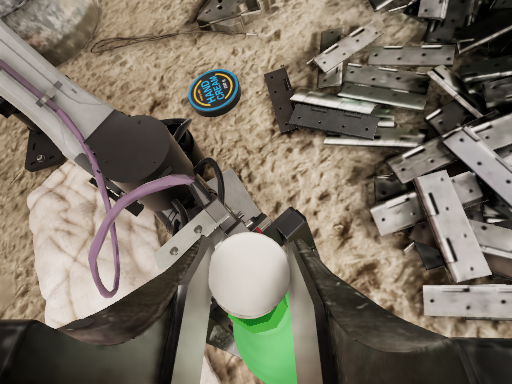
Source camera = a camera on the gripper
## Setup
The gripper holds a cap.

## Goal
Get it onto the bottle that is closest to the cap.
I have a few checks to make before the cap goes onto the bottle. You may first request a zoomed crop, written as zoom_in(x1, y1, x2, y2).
zoom_in(190, 230, 330, 370)
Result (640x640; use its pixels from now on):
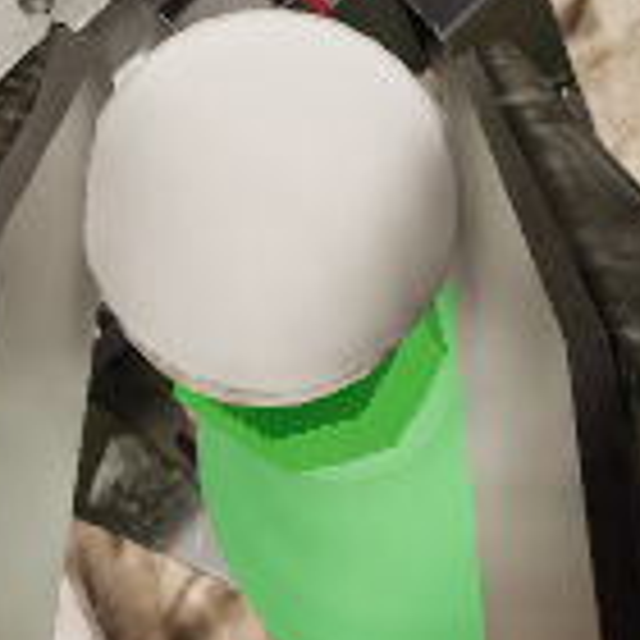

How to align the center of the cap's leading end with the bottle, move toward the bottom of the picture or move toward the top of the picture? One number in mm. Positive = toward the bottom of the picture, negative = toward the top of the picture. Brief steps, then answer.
Leading end at (266, 223), bottle at (290, 312)
Gap along the axis ≈ 8.1 mm
Pushed straight on, it lands at (288, 244)
Its miss has a component of 68.5 px toward the top of the picture
Scale that way ≈ 11.35 px/mm
Offset = 68.5 / 11.35 = 6.0 mm
Final answer: 6.0

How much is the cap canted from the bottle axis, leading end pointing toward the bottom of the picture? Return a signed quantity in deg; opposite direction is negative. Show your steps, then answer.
Leading end at (266, 223)
10 mm back along its center line: (269, 203)
If it were straight, that would be at (235, 195)
The difference has a component of 9.3 px toward the bottom of the picture
At about 12.3 px/mm, that's 9.3 / 12.3 = 0.8 mm
Its tail end leans asin(0.8 / 10) = 5° that way, so its leading end points toward the top of the picture
Final answer: -5

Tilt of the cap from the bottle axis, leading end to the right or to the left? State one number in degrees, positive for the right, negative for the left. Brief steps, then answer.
Leading end at (266, 223)
10 mm back along its center line: (269, 203)
If it were straight, that would be at (235, 195)
The difference has a component of 32.7 px to the right
At about 12.01 px/mm, that's 32.7 / 12.01 = 2.7 mm
Its tail end leans asin(2.7 / 10) = 16° that way, so its leading end points to the left
Final answer: -16
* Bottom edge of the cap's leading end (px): (264, 407)
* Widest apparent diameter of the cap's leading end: 354 px
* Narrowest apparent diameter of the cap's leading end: 346 px
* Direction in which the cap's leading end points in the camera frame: [-0.04, 0.37, 0.93]
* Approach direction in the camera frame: [0.23, 0.43, 0.87]
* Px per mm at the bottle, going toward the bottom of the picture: 11.6
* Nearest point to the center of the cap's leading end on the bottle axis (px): (267, 294)
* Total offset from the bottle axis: 6.0 mm
